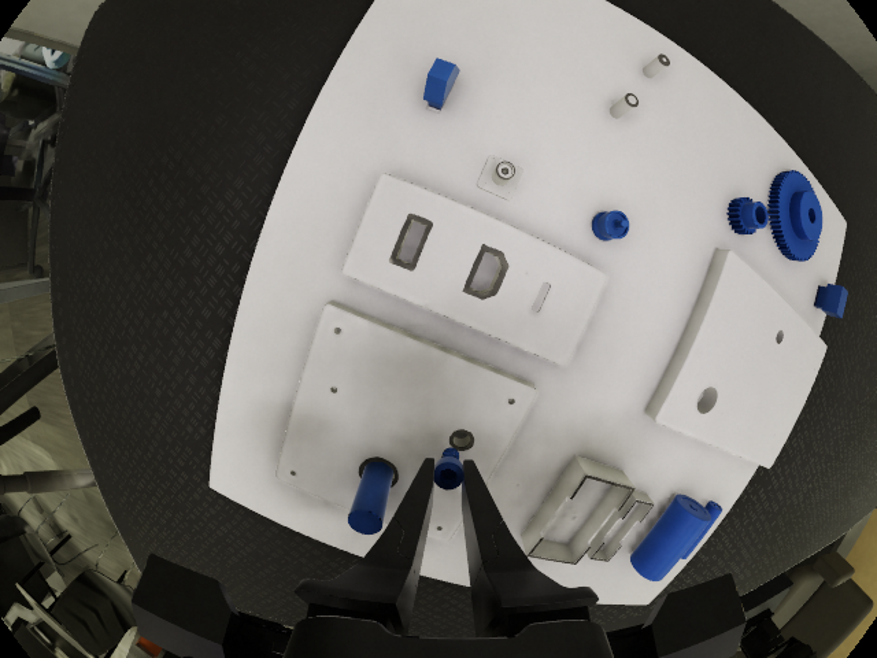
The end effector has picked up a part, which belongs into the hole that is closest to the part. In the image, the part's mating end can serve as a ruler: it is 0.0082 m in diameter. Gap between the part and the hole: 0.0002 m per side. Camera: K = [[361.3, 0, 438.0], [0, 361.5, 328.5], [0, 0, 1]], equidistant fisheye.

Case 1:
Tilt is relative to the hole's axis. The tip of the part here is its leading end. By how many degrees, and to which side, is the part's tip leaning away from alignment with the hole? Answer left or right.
3 degrees, right

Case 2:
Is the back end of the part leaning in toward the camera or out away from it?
toward

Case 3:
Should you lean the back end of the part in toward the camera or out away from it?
away

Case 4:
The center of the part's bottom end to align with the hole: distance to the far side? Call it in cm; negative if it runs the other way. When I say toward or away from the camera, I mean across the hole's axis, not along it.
-0.3

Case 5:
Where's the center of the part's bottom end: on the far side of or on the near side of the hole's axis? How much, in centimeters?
Far side, 0.3 cm
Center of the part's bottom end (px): (450, 455)
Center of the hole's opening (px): (461, 440)
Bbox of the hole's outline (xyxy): [453, 433, 470, 447]
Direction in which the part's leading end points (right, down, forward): [0.07, 0.02, 1.00]
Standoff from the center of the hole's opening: 0.9 cm
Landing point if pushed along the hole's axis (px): (450, 445)
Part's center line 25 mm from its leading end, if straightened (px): (452, 485)
